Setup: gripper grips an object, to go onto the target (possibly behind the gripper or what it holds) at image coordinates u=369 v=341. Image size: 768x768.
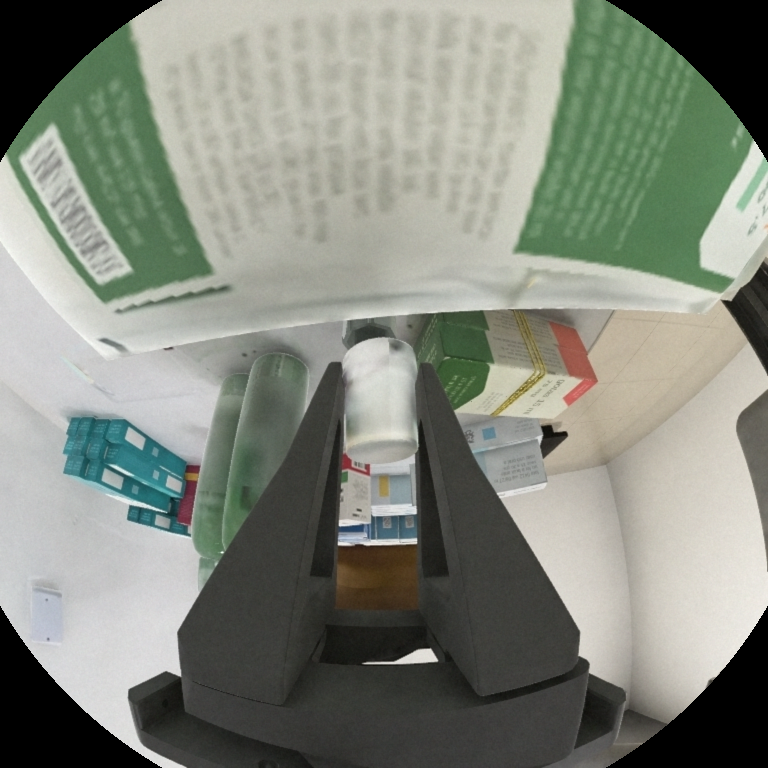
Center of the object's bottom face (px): [378, 359]
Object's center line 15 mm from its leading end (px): [380, 403]
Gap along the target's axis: 7.1 mm
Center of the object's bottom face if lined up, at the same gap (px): [369, 359]
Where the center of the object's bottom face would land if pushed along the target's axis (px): [378, 342]
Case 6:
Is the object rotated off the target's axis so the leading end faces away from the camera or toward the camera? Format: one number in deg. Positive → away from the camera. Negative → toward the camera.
0
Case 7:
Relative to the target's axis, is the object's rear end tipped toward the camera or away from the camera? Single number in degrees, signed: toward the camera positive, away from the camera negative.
0
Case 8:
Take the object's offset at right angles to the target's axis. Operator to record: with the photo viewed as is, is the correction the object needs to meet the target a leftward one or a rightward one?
Leftward
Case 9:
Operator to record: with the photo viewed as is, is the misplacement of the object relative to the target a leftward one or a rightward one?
Rightward
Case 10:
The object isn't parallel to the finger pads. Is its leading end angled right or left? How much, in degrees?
2° left
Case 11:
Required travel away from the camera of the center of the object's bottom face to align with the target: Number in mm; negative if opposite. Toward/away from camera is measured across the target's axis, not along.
-0.1
